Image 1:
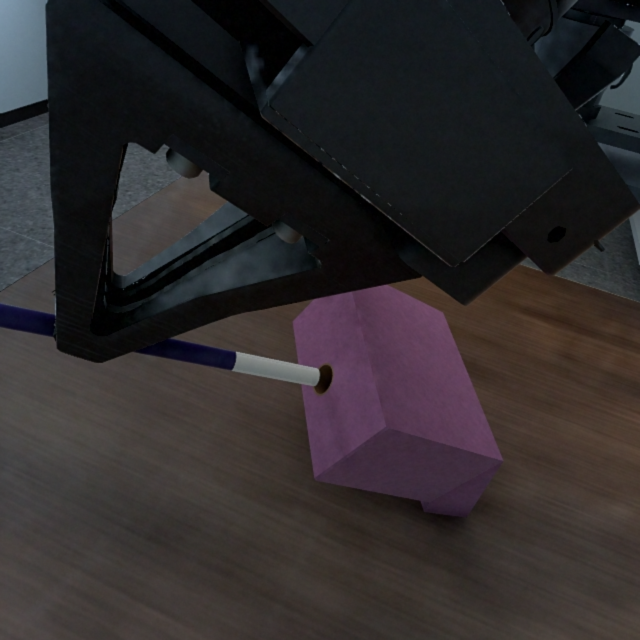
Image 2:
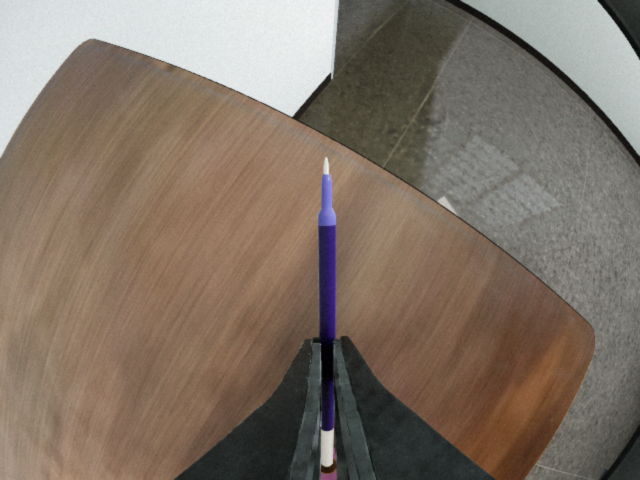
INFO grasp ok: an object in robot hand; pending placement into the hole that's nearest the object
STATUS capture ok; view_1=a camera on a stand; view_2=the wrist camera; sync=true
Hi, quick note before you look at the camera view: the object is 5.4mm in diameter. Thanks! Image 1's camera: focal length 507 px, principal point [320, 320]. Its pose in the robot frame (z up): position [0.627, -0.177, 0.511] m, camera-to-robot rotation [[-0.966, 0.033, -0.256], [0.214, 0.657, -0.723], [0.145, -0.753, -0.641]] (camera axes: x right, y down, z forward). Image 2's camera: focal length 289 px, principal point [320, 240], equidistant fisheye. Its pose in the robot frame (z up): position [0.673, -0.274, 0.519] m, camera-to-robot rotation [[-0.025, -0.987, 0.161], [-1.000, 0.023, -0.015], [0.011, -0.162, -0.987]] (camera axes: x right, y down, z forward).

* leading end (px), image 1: [315, 377]
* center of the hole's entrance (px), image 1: [323, 379]
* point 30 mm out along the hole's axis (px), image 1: [235, 350]
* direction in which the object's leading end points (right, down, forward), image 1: [0.87, 0.22, 0.45]
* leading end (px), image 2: [326, 462]
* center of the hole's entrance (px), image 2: [326, 465]
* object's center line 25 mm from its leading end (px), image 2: [327, 428]
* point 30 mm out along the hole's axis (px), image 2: [326, 432]
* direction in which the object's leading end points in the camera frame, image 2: [0.01, 0.99, 0.17]
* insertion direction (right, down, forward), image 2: [0.02, 0.95, 0.31]
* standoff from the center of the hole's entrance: 2.9 mm
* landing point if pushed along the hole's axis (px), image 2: [326, 464]
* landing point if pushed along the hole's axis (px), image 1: [322, 379]

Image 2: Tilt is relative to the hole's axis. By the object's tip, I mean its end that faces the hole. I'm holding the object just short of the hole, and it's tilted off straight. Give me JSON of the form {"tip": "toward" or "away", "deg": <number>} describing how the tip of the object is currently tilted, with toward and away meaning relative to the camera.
{"tip": "toward", "deg": 8}

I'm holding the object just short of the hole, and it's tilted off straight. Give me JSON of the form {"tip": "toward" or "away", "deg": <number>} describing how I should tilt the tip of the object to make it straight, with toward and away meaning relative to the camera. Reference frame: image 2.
{"tip": "away", "deg": 8}

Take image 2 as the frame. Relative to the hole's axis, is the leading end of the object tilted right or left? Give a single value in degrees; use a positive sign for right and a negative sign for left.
0

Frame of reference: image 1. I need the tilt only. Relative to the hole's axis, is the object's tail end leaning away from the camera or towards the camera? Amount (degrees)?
6 deg away

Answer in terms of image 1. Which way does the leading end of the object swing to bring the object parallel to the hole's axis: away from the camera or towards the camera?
away
